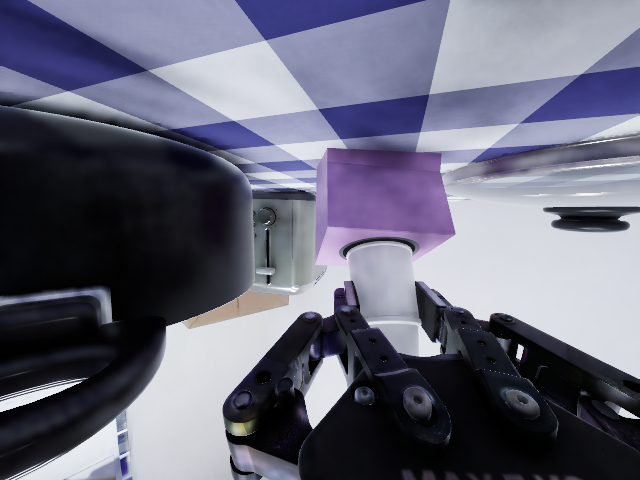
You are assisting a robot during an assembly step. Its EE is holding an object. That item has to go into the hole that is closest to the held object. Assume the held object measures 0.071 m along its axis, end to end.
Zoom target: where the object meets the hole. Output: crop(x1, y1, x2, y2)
crop(300, 190, 480, 370)
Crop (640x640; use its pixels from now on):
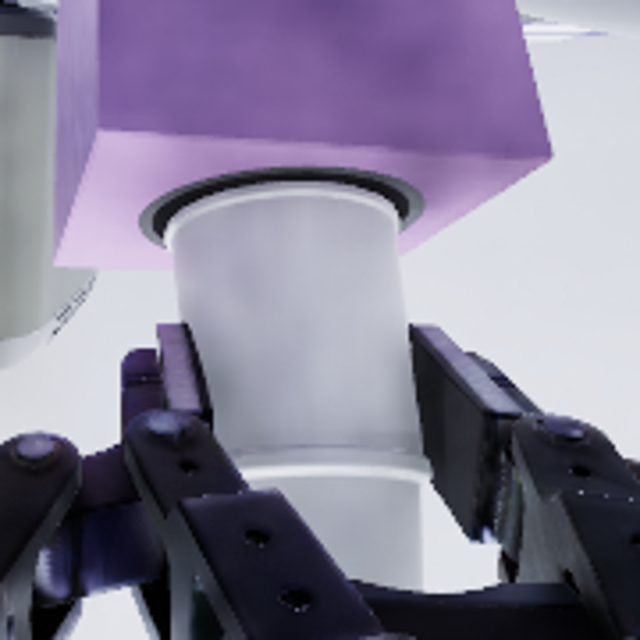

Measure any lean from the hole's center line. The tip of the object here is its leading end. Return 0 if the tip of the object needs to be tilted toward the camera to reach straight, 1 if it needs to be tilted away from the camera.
0
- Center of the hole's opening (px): (277, 220)
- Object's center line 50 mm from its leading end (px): (308, 489)
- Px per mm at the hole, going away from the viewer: 1.7
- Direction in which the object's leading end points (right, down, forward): [0.01, -0.89, 0.45]
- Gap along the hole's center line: 0.3 cm
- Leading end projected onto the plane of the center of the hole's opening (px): (277, 215)
